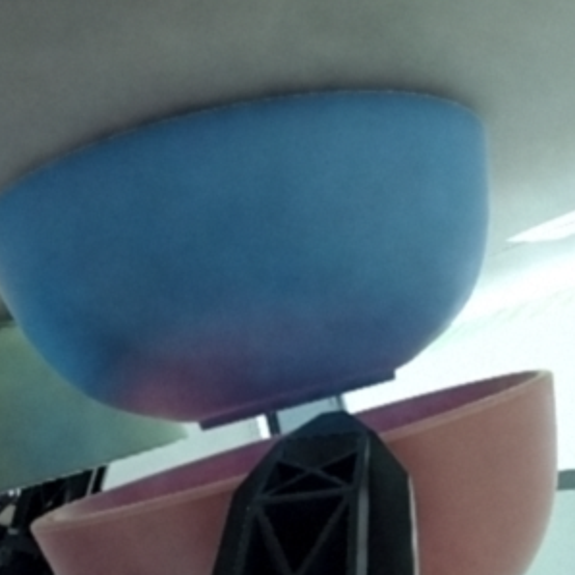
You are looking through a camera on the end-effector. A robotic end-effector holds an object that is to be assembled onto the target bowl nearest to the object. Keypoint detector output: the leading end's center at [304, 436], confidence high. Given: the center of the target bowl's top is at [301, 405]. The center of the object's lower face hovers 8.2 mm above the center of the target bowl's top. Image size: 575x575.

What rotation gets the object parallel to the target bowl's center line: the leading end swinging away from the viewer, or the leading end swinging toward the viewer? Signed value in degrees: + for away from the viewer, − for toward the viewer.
1
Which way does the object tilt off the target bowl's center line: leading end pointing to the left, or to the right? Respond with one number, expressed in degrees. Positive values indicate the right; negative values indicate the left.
-1
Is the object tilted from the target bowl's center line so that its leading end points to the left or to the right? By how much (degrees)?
Left, 1°
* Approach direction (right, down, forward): [-0.26, -0.96, 0.06]
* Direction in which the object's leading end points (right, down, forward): [-0.27, -0.96, 0.04]
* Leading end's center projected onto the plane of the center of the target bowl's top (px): [297, 406]
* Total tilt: 2°
